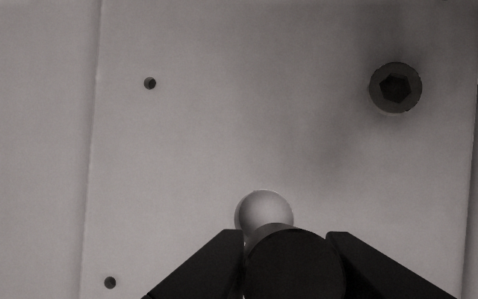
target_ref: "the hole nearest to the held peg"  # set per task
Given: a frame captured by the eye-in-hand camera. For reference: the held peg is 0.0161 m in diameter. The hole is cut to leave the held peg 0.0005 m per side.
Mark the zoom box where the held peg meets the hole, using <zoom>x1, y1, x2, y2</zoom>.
<zoom>180, 79, 400, 299</zoom>
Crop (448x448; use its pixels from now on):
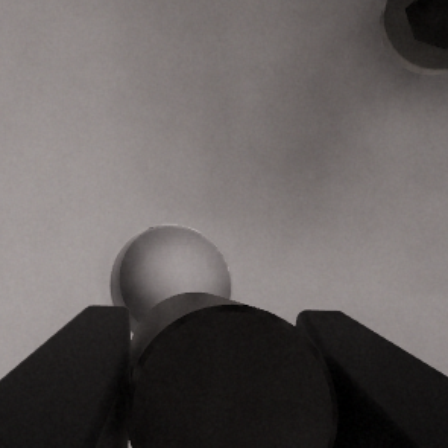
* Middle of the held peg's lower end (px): (195, 360)
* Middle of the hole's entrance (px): (170, 285)
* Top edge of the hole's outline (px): (170, 224)
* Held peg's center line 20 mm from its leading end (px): (206, 376)
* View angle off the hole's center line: 10°
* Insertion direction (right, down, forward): [0.17, 0.01, 0.99]
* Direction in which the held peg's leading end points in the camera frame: [0.01, 0.11, 0.99]
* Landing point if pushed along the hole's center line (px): (213, 327)
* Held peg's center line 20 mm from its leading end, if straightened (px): (176, 396)
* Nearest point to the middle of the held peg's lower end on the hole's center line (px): (144, 310)

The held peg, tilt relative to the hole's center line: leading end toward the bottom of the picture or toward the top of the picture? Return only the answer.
Down

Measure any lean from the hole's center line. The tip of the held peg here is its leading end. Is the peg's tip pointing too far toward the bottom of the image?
Yes

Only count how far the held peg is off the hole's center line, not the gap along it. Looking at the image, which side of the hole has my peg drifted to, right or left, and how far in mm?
Right, 6.2 mm

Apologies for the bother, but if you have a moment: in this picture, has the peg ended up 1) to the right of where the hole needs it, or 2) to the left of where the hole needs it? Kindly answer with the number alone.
1

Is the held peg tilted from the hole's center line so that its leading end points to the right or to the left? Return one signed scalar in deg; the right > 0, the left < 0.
-9

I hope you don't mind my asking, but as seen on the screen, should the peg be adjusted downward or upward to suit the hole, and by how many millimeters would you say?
Upward, 5.8 mm

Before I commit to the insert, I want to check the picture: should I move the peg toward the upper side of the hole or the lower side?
Move it toward the upper side in the picture.
